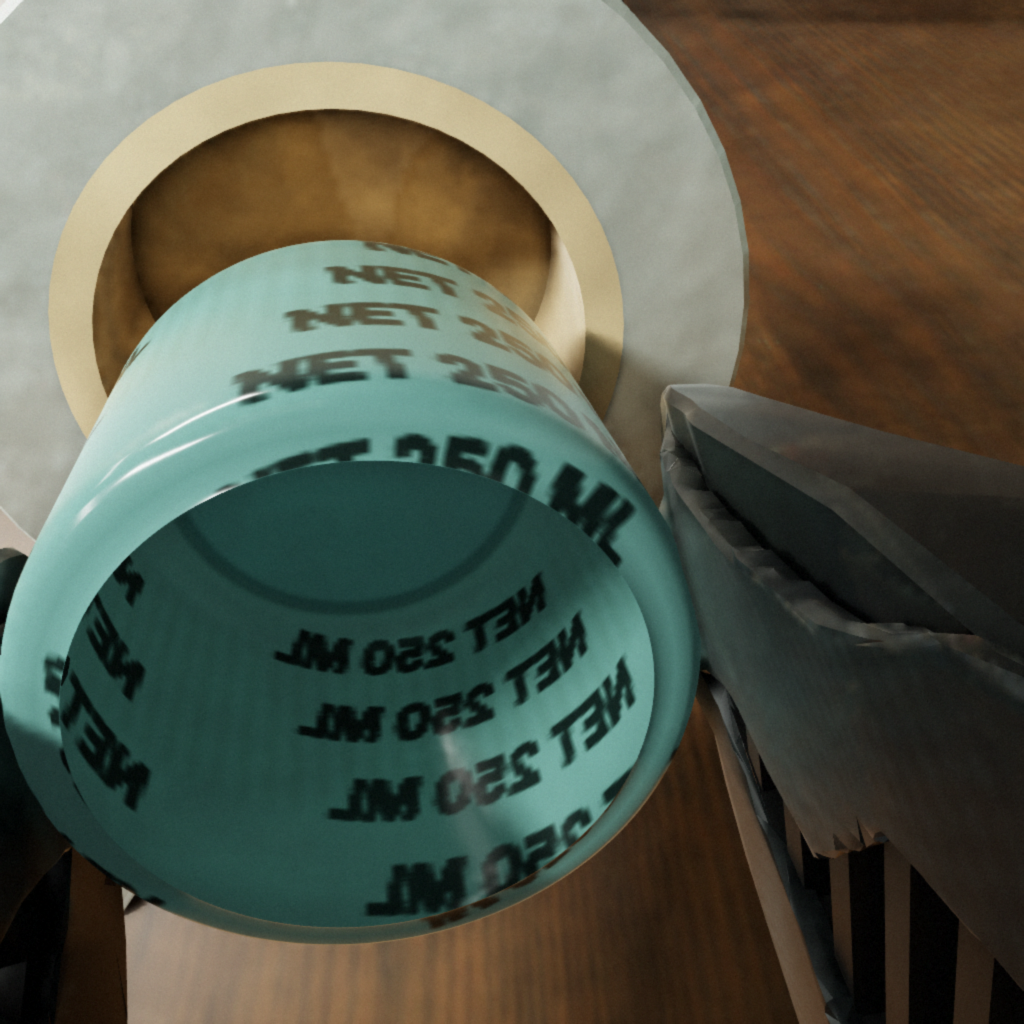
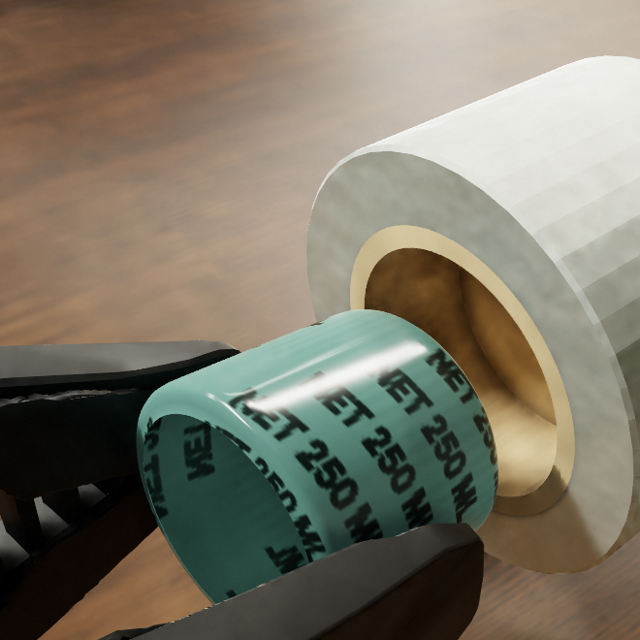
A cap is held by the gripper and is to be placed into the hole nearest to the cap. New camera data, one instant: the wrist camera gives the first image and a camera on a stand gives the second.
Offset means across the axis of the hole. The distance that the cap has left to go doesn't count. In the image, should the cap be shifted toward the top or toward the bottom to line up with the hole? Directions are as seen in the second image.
Toward the top
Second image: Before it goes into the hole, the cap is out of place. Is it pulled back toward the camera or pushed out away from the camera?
Pushed out
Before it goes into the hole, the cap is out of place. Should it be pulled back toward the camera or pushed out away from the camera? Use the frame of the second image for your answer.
Pulled back
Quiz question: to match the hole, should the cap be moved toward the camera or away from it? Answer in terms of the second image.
Toward it
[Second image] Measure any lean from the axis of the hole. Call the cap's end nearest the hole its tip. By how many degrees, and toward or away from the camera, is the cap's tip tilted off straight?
7 degrees, away from the camera.
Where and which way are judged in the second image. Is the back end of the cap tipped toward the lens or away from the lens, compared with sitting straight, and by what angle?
Toward the lens, 7°
